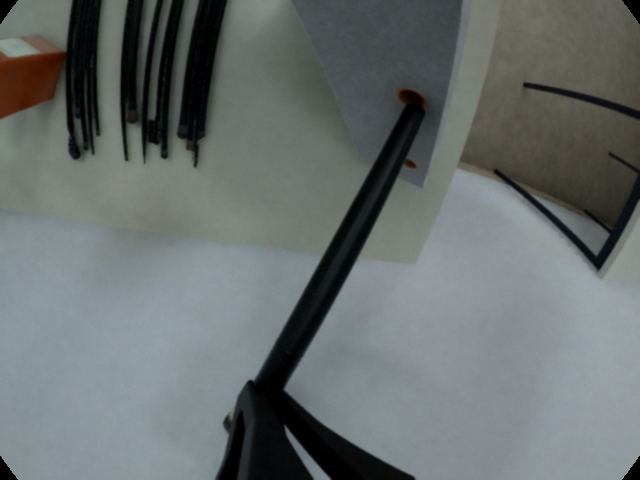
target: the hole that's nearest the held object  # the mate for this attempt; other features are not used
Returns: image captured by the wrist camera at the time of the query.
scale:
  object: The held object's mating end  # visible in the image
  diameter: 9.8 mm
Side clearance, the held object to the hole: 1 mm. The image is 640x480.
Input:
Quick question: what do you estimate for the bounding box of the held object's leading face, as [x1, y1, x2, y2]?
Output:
[406, 101, 426, 115]
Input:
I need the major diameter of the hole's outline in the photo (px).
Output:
29
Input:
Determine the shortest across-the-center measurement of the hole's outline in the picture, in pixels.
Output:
15
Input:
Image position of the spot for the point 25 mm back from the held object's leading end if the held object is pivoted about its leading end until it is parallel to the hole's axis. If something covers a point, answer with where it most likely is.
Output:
(393, 155)
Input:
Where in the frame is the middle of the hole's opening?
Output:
(411, 99)
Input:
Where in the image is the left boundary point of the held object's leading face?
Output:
(406, 103)
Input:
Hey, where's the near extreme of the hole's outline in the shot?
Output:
(414, 91)
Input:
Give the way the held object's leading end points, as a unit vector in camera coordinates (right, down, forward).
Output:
[0.47, -0.88, -0.05]
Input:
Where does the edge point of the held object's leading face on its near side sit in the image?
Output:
(418, 103)
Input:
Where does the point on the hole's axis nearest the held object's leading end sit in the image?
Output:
(410, 100)
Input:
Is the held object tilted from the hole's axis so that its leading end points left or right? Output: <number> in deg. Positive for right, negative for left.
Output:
1
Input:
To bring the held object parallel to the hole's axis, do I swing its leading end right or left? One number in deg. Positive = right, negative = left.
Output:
-1
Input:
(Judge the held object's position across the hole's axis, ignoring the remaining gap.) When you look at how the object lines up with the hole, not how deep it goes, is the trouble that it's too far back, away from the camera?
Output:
Yes
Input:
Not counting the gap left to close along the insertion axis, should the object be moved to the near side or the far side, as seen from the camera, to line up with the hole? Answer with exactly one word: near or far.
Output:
near
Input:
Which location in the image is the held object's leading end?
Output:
(416, 108)
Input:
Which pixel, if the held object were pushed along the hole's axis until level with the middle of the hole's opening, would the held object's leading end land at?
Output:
(417, 106)
